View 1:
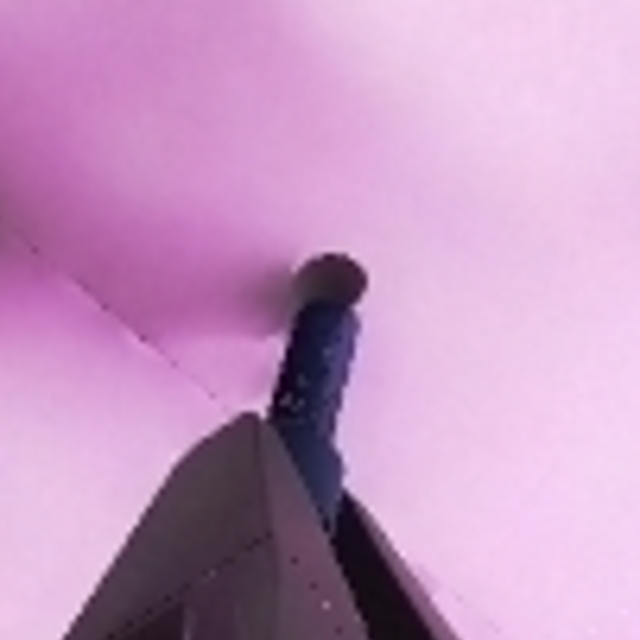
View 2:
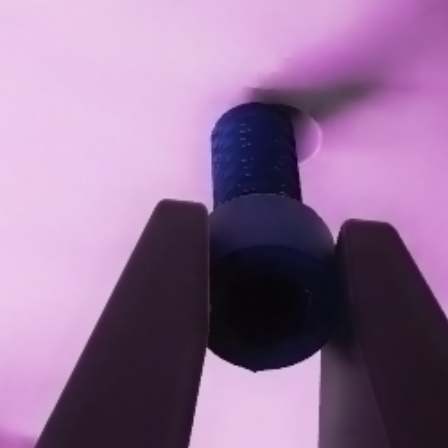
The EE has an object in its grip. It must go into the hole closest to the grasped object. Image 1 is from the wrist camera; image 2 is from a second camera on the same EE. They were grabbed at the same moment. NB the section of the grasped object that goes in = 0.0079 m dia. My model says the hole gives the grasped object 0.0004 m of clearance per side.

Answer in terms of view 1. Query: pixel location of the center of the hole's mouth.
[329, 284]

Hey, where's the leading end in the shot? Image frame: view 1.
[327, 320]

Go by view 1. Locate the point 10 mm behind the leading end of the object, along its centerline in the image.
[310, 386]

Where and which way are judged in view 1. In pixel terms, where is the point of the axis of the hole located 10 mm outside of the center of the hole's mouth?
[333, 338]

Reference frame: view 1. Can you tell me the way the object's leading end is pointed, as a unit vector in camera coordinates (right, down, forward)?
[0.15, -0.62, 0.77]

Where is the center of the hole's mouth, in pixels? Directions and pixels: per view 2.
[274, 137]

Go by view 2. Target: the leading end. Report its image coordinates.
[252, 136]

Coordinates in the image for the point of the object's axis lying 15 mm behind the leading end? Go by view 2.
[259, 222]

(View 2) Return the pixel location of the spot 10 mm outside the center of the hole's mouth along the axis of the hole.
[272, 216]

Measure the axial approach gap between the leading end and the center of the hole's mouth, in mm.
2.5

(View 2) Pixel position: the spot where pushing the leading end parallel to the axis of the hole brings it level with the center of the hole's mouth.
[253, 116]

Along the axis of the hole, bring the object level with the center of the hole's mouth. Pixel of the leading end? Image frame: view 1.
[327, 307]

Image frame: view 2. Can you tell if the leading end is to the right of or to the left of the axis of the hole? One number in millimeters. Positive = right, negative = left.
-2.1

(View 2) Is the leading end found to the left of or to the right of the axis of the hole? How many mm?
2.1 mm left

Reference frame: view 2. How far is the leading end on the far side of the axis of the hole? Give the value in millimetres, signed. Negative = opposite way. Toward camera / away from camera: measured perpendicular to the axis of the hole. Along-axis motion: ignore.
-2.8

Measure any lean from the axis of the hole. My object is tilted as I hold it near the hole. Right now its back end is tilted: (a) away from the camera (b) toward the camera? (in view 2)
b

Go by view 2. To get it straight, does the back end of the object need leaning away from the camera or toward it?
Away from the camera

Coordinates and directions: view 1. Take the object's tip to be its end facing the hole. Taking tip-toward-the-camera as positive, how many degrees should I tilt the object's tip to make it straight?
-10.0 degrees
